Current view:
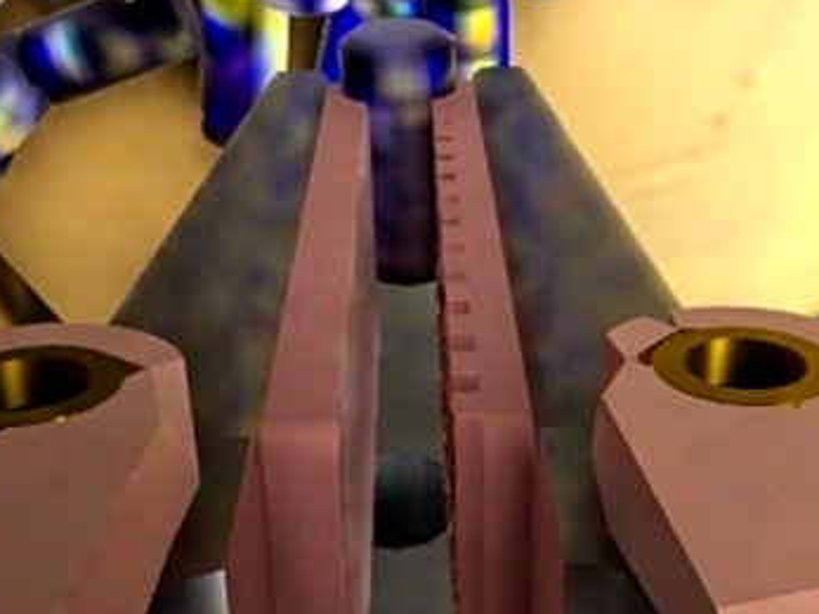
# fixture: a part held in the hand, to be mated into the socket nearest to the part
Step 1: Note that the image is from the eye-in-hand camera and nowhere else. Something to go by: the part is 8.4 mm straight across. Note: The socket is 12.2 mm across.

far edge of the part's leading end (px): (406, 241)
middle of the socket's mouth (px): (395, 498)
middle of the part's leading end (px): (408, 266)
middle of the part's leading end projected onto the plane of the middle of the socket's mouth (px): (418, 510)
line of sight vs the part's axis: 63°
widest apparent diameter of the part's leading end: 107 px
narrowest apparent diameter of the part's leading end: 50 px
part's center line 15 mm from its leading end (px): (398, 78)

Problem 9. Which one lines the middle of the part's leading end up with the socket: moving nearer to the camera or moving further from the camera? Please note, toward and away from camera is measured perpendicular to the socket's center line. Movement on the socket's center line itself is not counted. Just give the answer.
further

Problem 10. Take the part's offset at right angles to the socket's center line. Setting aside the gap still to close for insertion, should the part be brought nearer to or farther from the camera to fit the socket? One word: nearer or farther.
farther

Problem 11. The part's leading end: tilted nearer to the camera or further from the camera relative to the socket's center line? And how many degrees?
nearer, 10°

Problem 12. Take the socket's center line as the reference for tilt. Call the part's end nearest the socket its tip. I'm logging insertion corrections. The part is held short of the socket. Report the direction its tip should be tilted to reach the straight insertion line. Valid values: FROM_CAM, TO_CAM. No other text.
FROM_CAM
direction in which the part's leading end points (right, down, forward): [0.01, 0.85, 0.53]
